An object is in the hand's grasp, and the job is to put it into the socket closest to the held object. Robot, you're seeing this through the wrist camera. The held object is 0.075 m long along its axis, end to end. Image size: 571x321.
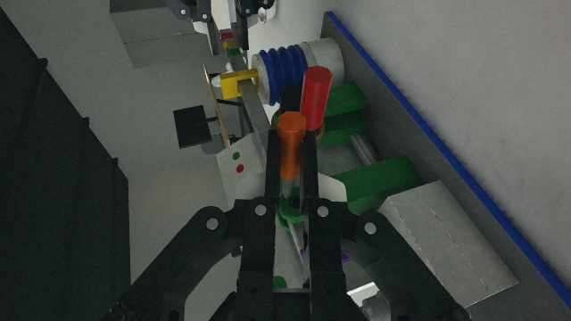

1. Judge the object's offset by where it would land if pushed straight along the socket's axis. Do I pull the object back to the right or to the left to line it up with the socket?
right
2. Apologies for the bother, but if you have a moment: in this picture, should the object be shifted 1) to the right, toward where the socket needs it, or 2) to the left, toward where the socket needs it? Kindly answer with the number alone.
1
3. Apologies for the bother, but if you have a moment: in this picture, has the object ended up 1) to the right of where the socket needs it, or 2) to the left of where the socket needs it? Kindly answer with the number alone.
2
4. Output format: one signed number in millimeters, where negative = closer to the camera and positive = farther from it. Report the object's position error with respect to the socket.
2
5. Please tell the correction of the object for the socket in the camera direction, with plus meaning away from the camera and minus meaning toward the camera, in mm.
-2 mm
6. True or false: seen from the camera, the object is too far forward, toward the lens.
False
